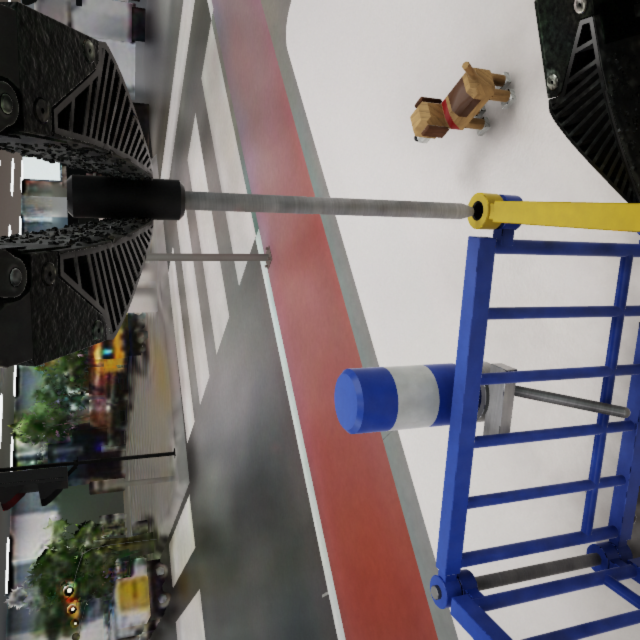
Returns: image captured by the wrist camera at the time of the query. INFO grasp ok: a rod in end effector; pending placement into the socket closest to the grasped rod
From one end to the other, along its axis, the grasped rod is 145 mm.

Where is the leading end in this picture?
(471, 211)
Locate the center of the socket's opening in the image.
(477, 210)
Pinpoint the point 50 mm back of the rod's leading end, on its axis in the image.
(352, 207)
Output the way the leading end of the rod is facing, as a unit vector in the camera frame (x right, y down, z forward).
[0.94, -0.03, 0.34]
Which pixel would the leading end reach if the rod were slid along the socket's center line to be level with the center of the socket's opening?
(479, 212)
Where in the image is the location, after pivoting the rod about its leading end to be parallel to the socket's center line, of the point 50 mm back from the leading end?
(354, 205)
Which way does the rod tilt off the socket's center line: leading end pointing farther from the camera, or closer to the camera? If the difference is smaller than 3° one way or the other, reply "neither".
neither
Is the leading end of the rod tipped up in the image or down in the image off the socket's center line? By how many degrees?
Up, 1°
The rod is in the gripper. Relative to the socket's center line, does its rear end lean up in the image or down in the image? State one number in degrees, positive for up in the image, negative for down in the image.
-1
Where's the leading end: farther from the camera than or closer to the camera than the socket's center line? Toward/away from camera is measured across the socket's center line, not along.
Closer
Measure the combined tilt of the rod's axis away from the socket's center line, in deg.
2°
